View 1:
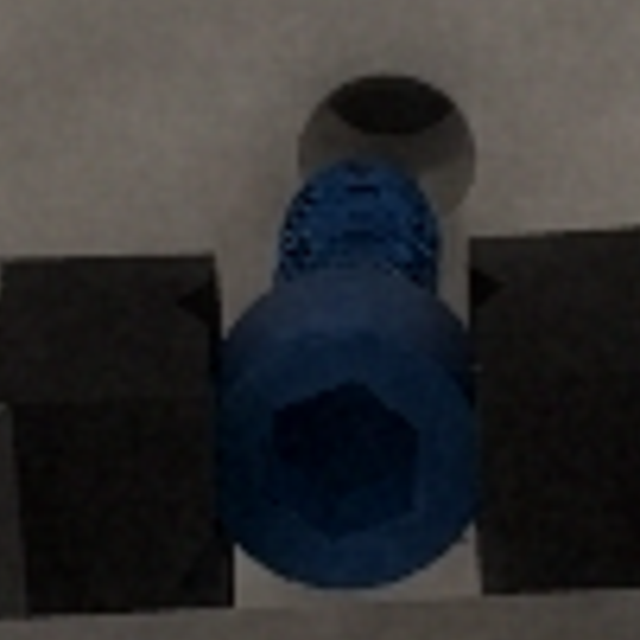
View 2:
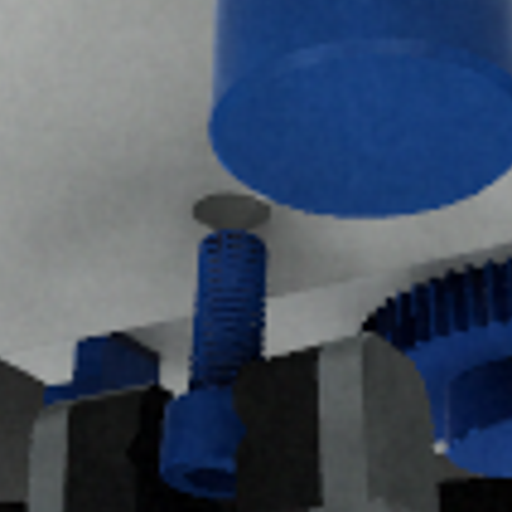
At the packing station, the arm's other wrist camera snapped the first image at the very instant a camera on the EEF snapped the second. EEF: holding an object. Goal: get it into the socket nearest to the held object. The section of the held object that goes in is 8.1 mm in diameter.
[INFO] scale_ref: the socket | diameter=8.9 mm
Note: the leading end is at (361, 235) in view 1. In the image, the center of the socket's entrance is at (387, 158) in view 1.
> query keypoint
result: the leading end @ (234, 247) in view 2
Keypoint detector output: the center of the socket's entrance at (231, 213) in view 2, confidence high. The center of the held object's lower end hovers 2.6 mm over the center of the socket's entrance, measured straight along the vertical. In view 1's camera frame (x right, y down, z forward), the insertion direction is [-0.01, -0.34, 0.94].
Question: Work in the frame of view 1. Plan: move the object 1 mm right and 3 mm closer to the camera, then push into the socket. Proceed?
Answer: Not yet. Tilt the object's back end 3.1° farther from the camera, pivoting on its leading end. Then make that move, and slide it straight in.
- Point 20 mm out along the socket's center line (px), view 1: (379, 325)
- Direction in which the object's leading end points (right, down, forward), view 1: [-0.01, -0.29, 0.96]
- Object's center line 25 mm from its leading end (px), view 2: (221, 451)
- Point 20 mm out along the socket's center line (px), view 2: (226, 378)
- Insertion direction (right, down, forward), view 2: [0.04, -0.84, 0.54]
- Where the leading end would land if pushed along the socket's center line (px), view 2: (234, 227)
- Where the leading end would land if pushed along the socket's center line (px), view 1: (362, 214)
